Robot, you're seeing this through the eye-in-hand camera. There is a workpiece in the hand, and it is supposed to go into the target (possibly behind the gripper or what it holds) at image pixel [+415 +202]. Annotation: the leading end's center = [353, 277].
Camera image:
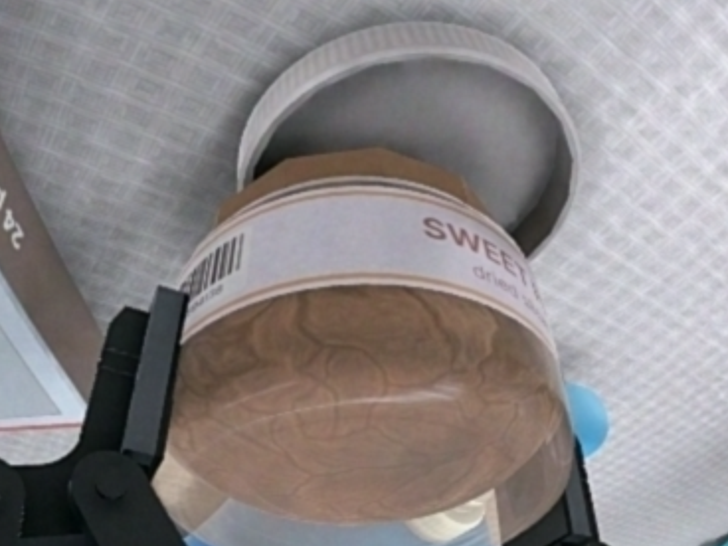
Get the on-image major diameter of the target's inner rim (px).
325 px
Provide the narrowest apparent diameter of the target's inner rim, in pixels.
245 px
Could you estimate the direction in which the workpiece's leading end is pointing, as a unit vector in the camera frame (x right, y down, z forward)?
[0.01, -0.69, 0.72]
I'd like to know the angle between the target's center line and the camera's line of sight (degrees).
43°
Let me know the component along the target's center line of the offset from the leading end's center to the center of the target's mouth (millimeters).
5.6 mm
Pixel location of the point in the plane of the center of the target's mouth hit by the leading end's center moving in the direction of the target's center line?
[351, 260]
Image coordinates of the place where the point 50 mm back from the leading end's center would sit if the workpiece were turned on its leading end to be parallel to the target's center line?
[377, 458]
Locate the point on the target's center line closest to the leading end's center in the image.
[419, 218]
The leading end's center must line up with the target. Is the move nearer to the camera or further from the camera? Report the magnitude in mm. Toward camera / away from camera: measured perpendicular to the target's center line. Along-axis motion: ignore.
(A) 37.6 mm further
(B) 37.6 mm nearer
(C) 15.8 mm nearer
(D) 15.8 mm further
C
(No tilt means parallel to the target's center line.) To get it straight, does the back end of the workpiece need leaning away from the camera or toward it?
Away from the camera
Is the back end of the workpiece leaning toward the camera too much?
Yes
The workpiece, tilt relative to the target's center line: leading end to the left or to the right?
Right
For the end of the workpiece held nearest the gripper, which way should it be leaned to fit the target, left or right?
right
